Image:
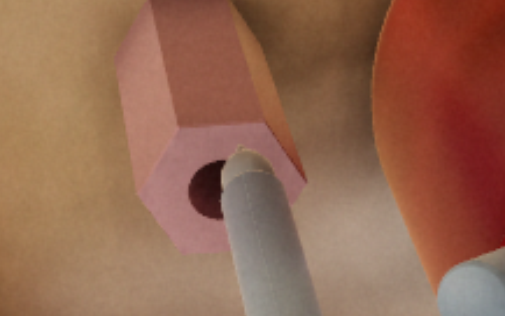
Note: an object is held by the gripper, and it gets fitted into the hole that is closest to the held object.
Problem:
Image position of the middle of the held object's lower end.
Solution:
(239,145)
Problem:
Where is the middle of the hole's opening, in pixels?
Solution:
(222,190)
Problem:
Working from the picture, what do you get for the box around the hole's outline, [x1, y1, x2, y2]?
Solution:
[188, 159, 257, 219]
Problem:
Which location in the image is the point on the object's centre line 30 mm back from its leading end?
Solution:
(271,267)
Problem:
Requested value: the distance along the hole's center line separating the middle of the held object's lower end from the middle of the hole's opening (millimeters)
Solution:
3.7 mm
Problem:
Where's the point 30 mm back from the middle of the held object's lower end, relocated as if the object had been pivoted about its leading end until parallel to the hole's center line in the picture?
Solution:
(274,266)
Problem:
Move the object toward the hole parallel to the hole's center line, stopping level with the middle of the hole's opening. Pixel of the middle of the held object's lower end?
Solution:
(236,132)
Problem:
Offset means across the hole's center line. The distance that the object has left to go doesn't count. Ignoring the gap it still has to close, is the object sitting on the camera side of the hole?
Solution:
Yes
